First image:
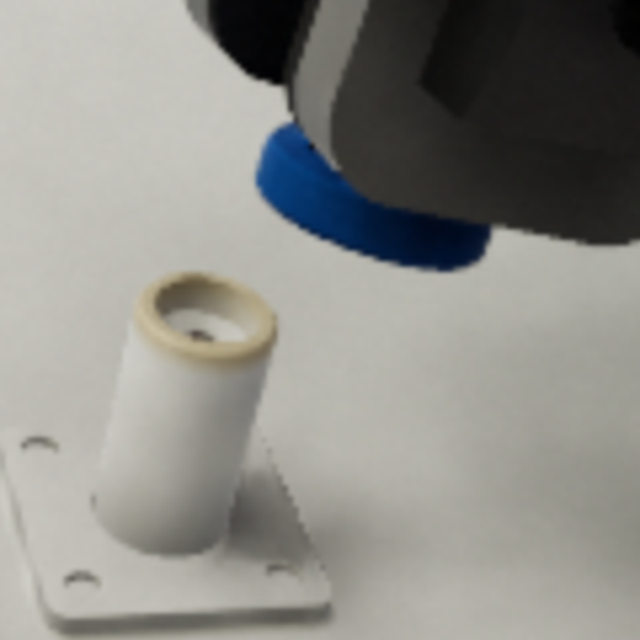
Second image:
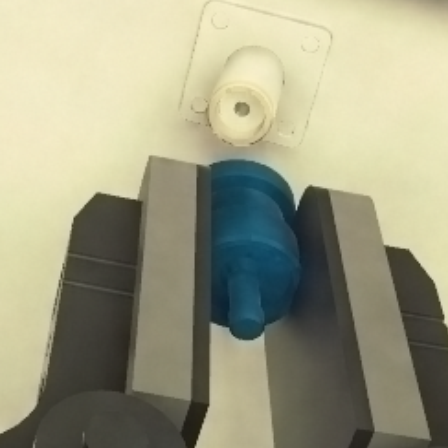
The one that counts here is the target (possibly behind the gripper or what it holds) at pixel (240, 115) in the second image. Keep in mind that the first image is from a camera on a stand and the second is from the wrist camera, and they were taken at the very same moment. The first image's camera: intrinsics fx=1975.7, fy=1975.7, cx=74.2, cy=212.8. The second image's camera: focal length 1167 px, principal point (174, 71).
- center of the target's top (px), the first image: (207, 309)
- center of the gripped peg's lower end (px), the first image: (366, 223)
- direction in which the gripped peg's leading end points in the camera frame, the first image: [-0.26, 0.91, 0.32]
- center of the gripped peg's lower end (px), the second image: (236, 203)
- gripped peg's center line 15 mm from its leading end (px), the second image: (241, 286)
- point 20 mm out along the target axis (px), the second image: (221, 183)
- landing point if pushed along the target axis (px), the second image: (239, 188)
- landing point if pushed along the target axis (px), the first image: (349, 286)
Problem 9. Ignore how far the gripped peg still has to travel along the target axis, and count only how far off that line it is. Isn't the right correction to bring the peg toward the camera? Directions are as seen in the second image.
Yes
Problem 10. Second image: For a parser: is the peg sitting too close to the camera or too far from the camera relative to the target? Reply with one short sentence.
It is too far from the camera.
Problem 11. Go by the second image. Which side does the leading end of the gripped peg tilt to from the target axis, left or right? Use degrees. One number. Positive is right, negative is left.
-11
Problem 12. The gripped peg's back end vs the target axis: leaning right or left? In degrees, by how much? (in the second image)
11 deg right
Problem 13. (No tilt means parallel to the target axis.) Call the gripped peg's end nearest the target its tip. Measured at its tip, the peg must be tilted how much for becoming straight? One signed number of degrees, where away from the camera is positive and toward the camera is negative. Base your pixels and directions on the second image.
+10°
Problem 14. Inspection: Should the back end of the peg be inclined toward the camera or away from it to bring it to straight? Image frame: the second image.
The back end should be inclined 10° toward the camera.
